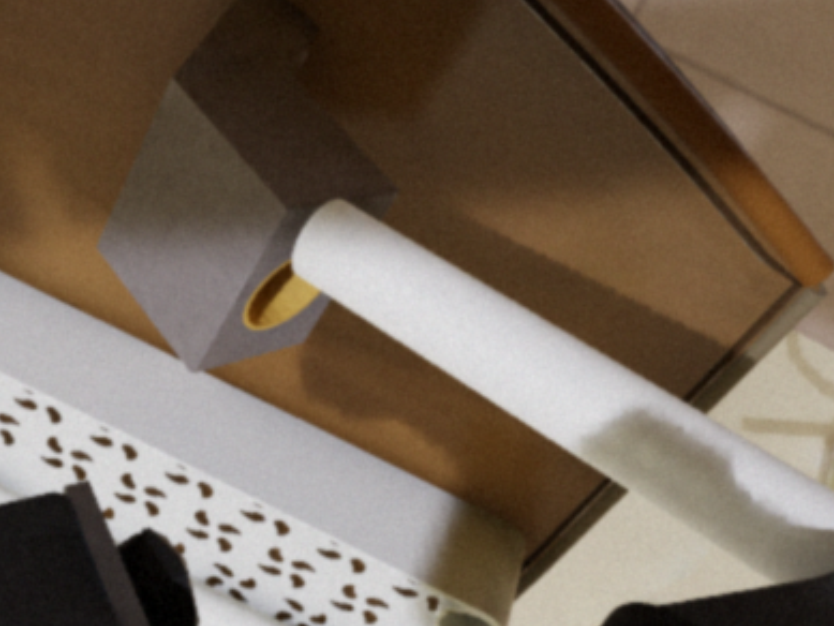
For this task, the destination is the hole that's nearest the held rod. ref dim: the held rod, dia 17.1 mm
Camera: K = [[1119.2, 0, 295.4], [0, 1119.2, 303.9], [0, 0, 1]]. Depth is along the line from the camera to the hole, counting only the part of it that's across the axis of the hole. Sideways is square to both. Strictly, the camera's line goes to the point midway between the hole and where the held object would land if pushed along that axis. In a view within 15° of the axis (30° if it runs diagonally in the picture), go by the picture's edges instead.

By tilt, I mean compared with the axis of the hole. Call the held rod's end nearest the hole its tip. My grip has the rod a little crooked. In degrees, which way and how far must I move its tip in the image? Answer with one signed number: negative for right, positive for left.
-15°
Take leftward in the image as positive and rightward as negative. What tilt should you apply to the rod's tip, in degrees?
-15°
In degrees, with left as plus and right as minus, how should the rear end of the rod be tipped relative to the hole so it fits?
+15°
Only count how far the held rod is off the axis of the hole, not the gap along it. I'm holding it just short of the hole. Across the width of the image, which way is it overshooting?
To the right.
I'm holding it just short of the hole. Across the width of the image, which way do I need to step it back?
To the left.
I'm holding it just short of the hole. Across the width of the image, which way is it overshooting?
To the right.
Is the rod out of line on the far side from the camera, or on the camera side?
On the camera side, 17 mm.
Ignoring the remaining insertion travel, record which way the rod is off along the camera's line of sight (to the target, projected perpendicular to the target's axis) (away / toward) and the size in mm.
Toward, 17 mm
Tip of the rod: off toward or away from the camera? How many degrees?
Away, 3°
